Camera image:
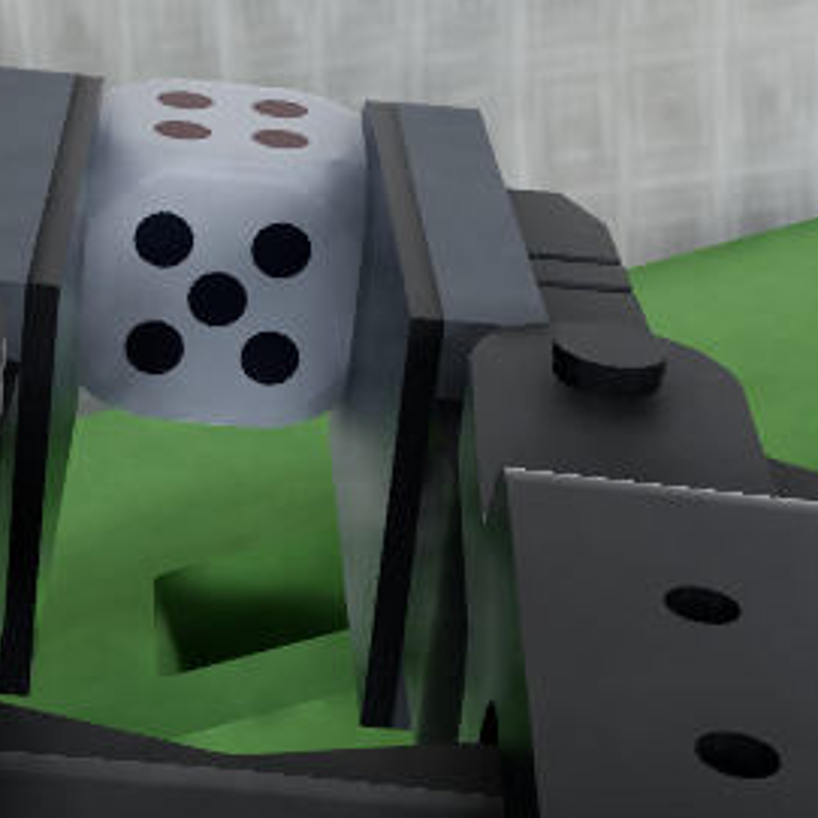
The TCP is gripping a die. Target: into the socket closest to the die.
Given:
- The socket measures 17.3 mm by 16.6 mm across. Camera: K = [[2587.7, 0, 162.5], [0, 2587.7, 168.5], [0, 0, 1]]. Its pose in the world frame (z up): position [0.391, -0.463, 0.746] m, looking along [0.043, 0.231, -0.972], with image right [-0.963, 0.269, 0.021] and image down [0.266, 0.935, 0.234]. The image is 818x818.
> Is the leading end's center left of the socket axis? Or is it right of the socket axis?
left

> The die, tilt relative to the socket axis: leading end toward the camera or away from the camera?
away

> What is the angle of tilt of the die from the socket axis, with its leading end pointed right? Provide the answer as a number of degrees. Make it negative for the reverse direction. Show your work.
Leading end at (207,375)
10 mm back along its center line: (222,223)
If it were straight, that would be at (163,223)
The difference has a component of 56.3 px right
At about 16.58 px/mm, that's 56.3 / 16.58 = 3.4 mm
Its tail end leans asin(3.4 / 10) = 20° that way, so its leading end points left
Final answer: -20

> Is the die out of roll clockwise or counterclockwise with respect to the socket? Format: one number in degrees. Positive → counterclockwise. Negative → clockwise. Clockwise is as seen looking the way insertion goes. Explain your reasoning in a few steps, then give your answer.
Across its leading end, its midline runs from (72,363) to (341,387)
Matched to the socket, that would run from (72,366) to (340,384)
So it's rolled about 4° clockwise
Final answer: -4

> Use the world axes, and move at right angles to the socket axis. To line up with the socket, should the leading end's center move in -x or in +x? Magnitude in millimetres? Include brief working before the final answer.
Move right ≈ 0.9 mm, along [-1.00, 0.00, -0.05]
Move away from the camera ≈ 3.6 mm, along [0.05, 0.00, -1.00]
x: 0.9 × -1.0 + 3.6 × 0.05 = -0.7 mm
Final answer: -x, 0.7 mm

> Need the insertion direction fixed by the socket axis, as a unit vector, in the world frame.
[0.00, 1.00, 0.00]

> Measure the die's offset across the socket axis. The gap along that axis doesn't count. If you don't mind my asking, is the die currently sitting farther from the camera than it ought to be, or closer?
closer

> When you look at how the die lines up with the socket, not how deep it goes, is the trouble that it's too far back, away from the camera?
No

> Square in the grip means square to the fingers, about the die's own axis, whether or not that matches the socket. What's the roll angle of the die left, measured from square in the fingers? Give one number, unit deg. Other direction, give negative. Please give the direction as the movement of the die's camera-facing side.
0
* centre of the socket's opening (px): (284,590)
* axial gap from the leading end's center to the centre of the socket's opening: 16.5 mm
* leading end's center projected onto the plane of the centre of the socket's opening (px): (276,616)
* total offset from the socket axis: 3.7 mm
